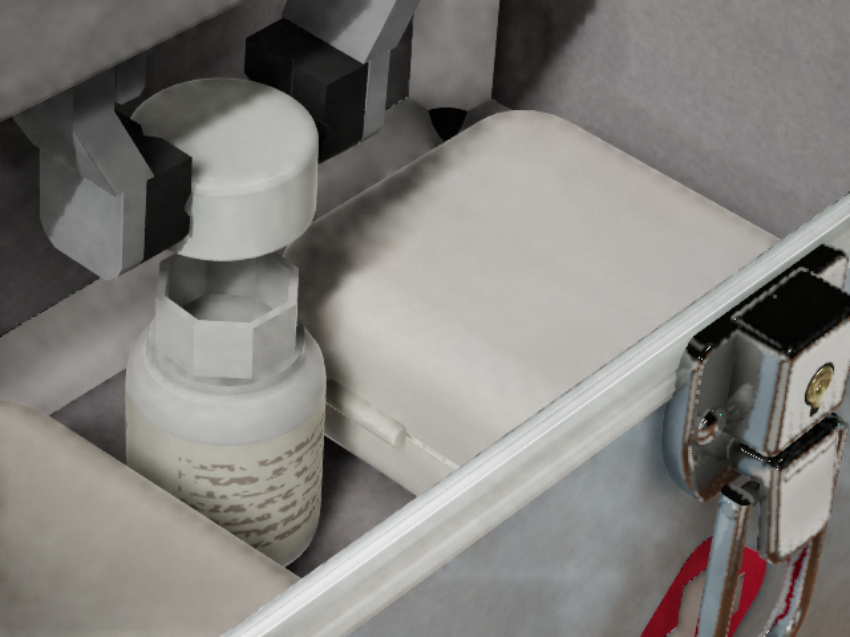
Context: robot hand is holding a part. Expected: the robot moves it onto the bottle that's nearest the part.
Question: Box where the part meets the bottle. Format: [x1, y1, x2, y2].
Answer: [60, 40, 460, 440]
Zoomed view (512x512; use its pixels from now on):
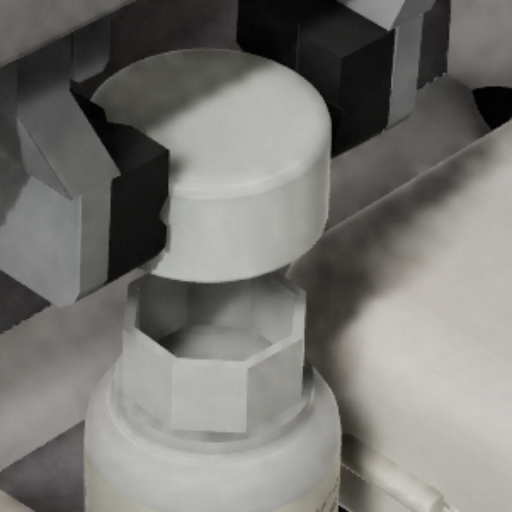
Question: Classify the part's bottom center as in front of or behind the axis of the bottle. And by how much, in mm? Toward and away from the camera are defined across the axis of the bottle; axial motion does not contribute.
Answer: in front, 5.4 mm
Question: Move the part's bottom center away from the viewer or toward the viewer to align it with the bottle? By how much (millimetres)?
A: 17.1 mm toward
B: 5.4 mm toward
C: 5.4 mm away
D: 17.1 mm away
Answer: C
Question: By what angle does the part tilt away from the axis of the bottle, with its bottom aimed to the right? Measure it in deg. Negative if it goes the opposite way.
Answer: 0
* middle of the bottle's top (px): x=215, y=310
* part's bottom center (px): x=207, y=209
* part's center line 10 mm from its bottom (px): x=207, y=143
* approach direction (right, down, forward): [-0.06, 0.77, 0.63]
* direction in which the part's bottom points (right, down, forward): [-0.05, 0.77, 0.63]
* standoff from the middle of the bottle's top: 20.1 mm
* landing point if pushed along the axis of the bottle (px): x=205, y=336
